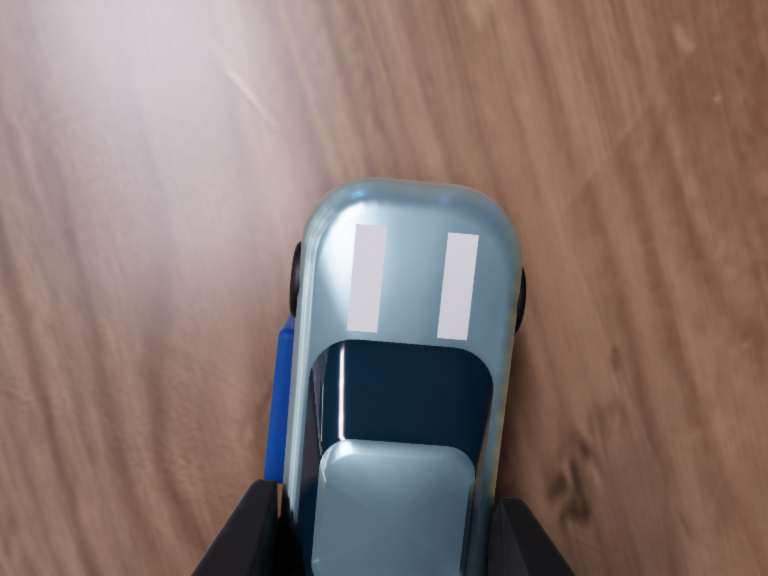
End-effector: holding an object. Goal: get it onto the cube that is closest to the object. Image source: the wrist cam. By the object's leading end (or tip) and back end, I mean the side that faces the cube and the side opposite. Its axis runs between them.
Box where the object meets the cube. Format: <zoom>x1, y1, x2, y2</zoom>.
<zoom>140, 106, 610, 576</zoom>
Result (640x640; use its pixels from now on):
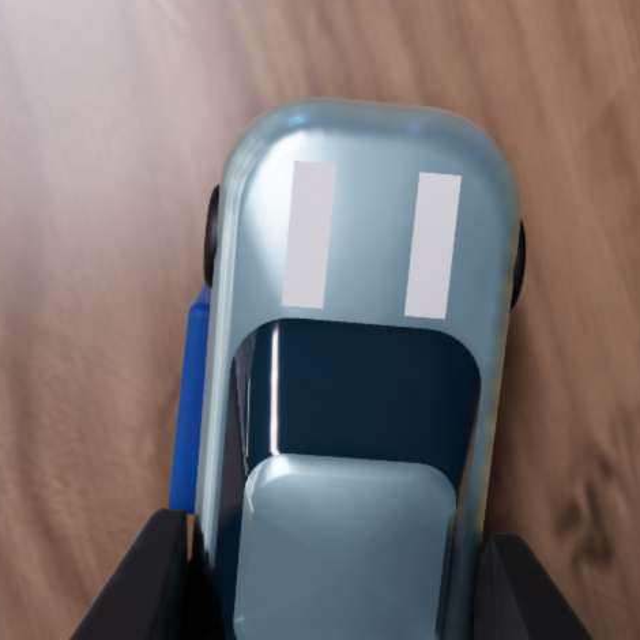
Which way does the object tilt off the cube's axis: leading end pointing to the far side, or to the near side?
Near side
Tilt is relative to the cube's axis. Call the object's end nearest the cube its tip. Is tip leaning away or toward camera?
toward
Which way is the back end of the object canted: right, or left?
It's canted left.
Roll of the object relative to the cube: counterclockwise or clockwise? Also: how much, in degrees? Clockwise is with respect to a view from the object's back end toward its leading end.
1° counterclockwise
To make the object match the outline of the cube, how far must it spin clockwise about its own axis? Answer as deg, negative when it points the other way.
1
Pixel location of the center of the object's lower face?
(341, 422)
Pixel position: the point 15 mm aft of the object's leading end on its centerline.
(348, 473)
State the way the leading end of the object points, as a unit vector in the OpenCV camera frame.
[-0.04, -0.14, 0.99]
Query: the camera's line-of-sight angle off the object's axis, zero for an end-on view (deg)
19
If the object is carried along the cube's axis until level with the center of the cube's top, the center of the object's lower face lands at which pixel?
(339, 416)
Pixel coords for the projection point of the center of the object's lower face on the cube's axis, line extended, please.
(285, 427)
